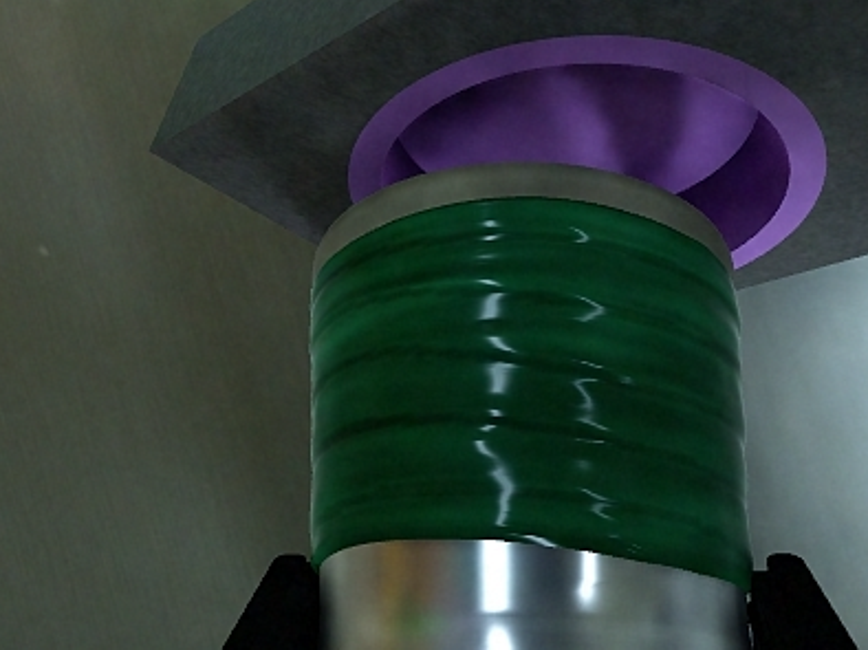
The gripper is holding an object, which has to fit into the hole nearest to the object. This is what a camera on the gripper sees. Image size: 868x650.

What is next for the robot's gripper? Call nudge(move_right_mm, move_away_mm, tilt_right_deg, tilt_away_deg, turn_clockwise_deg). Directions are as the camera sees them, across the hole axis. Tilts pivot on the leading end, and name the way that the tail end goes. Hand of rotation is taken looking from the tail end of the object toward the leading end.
nudge(9.3, -2.0, 0, 1, 0)
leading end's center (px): [519, 280]
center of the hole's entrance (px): [579, 199]
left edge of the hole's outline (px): [383, 205]
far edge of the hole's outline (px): [579, 290]
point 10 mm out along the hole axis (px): [585, 261]
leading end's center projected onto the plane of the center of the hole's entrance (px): [518, 208]
